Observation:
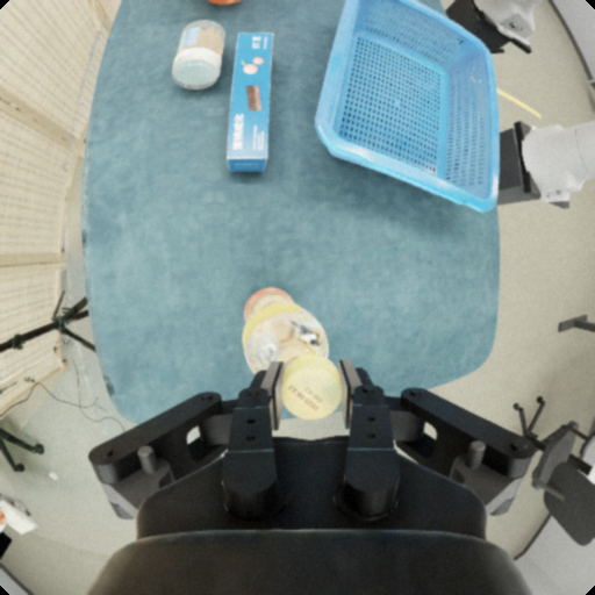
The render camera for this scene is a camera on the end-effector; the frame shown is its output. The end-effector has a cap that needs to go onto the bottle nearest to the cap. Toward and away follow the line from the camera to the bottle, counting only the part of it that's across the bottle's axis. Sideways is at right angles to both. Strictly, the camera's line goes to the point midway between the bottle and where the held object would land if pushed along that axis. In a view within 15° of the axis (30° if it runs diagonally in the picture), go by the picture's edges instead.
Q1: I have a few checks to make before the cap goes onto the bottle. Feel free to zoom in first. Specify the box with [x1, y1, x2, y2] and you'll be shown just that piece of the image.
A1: [250, 300, 370, 420]
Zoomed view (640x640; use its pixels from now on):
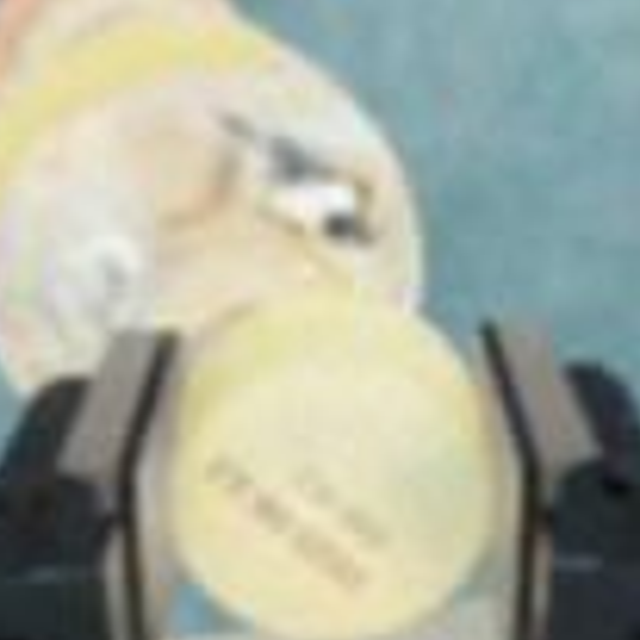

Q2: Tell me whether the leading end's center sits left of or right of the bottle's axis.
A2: Right

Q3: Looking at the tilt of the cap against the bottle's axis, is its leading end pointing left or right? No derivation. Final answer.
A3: Right

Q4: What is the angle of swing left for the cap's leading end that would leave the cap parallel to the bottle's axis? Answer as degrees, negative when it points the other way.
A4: 11.7

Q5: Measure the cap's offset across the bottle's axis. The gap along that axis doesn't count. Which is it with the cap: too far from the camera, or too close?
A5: Too close to the camera, 3.3 mm.

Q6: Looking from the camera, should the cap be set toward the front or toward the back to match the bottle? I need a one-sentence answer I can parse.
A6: It should be set toward the back.

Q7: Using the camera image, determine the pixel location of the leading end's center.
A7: (329, 434)

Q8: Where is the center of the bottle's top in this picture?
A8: (255, 389)

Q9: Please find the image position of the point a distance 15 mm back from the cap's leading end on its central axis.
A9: (329, 502)

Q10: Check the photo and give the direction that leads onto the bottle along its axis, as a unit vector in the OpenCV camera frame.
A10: [-0.17, -0.13, 0.98]

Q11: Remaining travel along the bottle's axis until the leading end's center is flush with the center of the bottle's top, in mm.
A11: 25.0 mm

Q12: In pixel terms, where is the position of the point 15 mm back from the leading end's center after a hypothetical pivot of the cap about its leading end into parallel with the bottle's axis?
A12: (365, 499)

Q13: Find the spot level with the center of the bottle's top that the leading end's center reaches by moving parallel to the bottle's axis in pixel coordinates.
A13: (282, 347)
